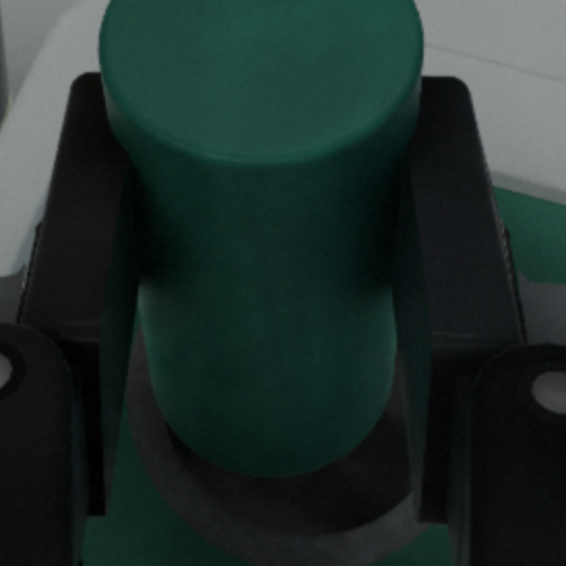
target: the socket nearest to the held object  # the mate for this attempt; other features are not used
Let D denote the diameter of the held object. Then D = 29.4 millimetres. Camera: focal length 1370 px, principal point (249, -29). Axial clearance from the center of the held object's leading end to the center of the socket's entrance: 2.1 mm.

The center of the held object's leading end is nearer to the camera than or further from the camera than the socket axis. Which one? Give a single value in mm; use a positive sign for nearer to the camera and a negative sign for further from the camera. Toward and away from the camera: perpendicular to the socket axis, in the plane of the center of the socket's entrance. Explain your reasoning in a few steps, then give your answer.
Leading end at (271, 361), socket at (303, 386)
Gap along the axis ≈ 2.1 mm
Pushed straight in, it lands at (270, 368)
Its miss has a component of 8.8 px further from the camera
Scale that way ≈ 7.92 px/mm
Offset = 8.8 / 7.92 = 1.1 mm
Answer: -1.1
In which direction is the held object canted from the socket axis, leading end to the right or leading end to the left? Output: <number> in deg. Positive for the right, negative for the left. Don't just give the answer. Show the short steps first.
Leading end at (271, 361)
50 mm back along its center line: (264, 99)
If it were straight, that would be at (317, 150)
The difference has a component of 65.4 px to the left
At about 10.72 px/mm, that's 65.4 / 10.72 = 6.1 mm
Its top leans asin(6.1 / 50) = 7° that way, so its leading end points to the right
Answer: 7
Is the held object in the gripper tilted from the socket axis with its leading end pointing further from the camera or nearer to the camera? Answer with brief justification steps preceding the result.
Leading end at (271, 361)
50 mm back along its center line: (264, 99)
If it were straight, that would be at (317, 150)
The difference has a component of 38.9 px further from the camera
At about 9.14 px/mm, that's 38.9 / 9.14 = 4.3 mm
Its top leans asin(4.3 / 50) = 5° that way, so its leading end points nearer to the camera
Answer: Nearer
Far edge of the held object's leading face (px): (299, 259)
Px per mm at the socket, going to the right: 8.3
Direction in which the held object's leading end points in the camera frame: [0.03, 0.70, 0.71]
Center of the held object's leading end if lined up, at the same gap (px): (305, 379)
